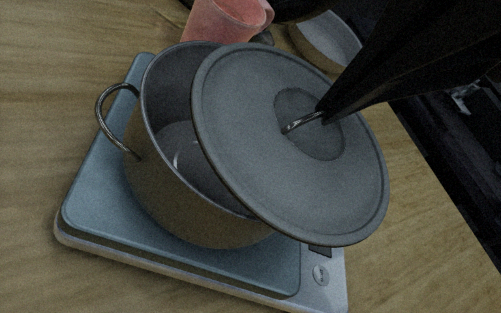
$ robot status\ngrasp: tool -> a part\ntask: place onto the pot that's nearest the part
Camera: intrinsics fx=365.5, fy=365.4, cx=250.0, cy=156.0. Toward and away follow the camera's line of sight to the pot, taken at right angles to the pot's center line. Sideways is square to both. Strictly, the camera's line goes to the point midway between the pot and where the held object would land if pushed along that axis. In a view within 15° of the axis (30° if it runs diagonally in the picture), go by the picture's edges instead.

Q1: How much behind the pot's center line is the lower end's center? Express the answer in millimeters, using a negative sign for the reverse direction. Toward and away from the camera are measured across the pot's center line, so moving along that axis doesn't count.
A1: -0.9
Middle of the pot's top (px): [249, 121]
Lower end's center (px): [297, 135]
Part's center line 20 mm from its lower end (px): [321, 112]
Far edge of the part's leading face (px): [334, 91]
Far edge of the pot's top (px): [291, 82]
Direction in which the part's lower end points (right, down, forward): [-0.50, 0.51, 0.70]
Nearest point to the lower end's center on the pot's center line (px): [265, 103]
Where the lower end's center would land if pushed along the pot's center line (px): [279, 151]
